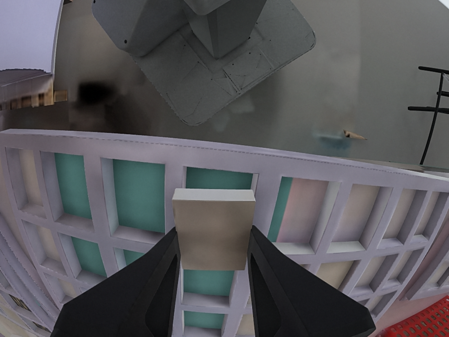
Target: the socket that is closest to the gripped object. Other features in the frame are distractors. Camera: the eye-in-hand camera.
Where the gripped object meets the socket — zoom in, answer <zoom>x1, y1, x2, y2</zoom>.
<zoom>130, 130, 300, 300</zoom>
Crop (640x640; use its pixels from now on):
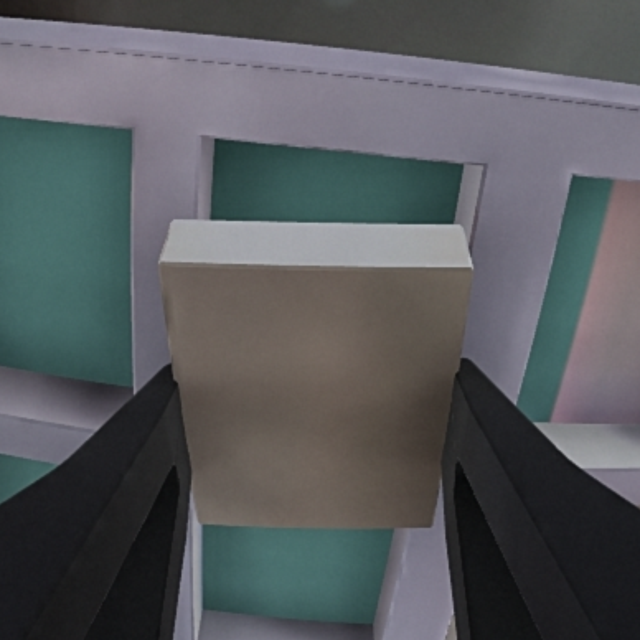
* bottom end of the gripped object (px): [315, 371]
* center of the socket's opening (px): [323, 322]
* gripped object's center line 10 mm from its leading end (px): [314, 421]
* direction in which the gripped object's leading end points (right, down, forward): [-0.02, -0.46, 0.89]
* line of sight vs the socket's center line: 31.4°
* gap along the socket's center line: 9.6 mm
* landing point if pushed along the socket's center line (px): [317, 336]
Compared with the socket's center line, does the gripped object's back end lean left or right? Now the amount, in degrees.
right, 1.0°
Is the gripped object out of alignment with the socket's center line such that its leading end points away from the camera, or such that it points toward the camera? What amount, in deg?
toward, 8.7°
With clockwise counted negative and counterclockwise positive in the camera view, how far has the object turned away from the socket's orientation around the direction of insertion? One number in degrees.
+4.9°
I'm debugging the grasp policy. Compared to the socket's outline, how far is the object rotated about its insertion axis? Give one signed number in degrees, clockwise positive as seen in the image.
-4.9°
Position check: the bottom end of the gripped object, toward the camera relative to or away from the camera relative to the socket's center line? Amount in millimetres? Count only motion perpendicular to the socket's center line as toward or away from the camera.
away, 2.7 mm
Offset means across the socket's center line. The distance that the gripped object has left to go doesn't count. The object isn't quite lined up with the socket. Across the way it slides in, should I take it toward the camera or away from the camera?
toward
